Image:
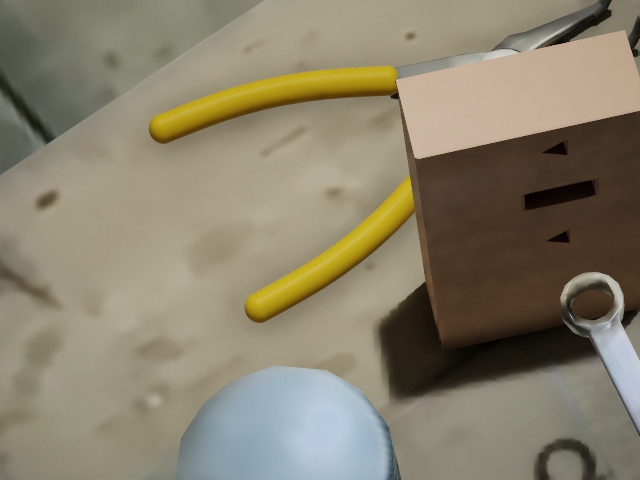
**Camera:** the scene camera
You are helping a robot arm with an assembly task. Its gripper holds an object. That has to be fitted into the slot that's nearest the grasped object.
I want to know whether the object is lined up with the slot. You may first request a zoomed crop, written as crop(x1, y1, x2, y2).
crop(260, 100, 640, 480)
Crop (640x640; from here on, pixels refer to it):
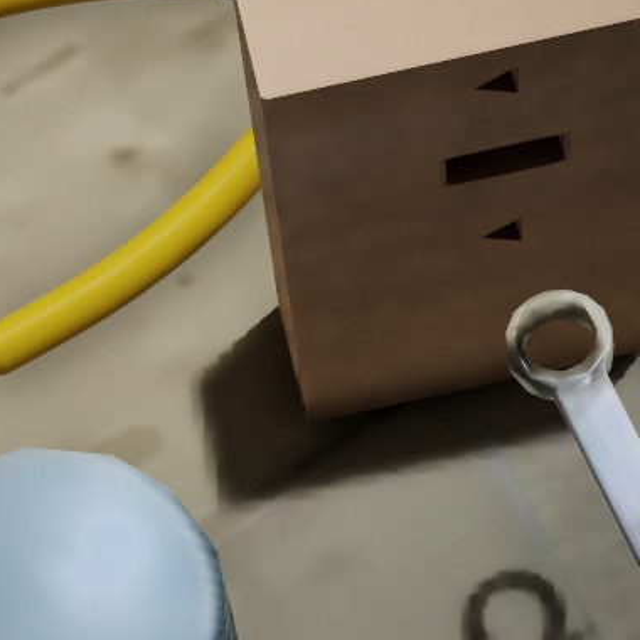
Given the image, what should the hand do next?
Swing the object's back end 10.3° to the left, pivoting on its leading end. Turn it 3.5° clockwise, as seen from its back end. Shift the object 1 mm to the right. Then slide it straight in.
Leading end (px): (538, 302)
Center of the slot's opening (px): (505, 160)
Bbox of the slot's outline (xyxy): [445, 133, 565, 186]
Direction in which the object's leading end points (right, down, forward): [-0.35, -0.79, 0.51]
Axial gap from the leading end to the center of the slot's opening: 26 mm
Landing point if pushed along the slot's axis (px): (499, 161)
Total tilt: 10.3°
